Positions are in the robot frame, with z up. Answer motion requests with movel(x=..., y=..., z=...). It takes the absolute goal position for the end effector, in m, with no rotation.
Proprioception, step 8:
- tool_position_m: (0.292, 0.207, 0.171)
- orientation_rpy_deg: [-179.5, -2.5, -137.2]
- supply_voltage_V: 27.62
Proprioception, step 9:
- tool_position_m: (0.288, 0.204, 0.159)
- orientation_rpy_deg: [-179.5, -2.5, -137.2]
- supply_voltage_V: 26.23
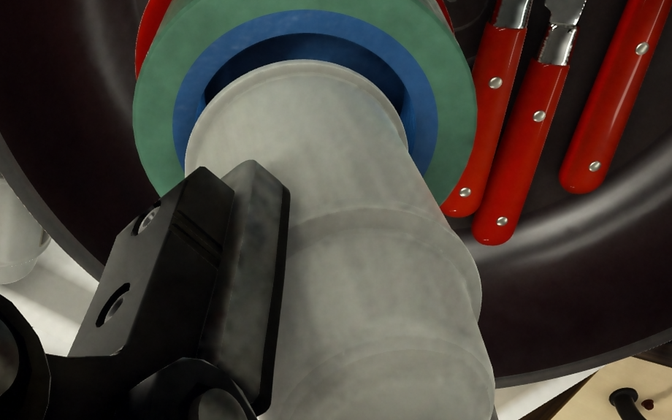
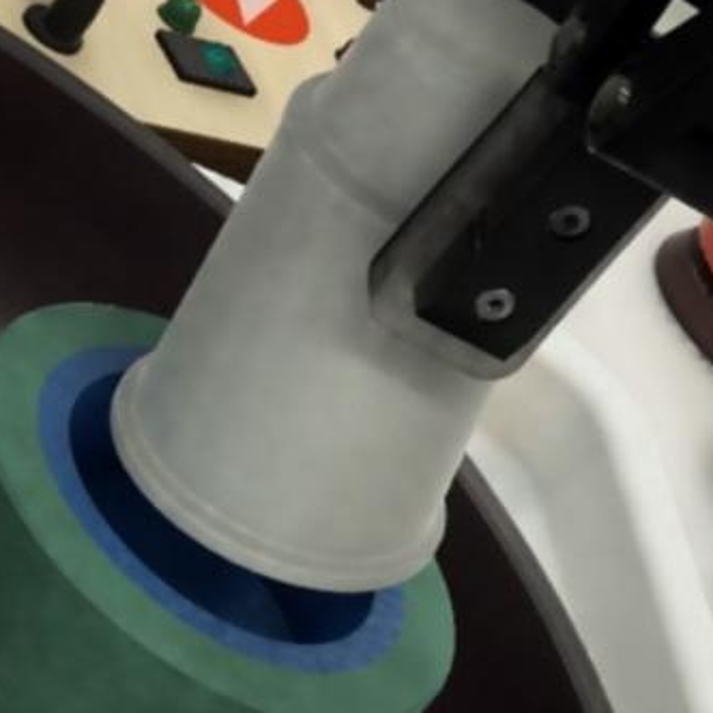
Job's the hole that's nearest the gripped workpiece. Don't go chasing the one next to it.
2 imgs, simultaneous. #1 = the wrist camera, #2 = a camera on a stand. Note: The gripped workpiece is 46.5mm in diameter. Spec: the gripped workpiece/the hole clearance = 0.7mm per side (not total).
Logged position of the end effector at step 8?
(0.292, 0.207, 0.171)
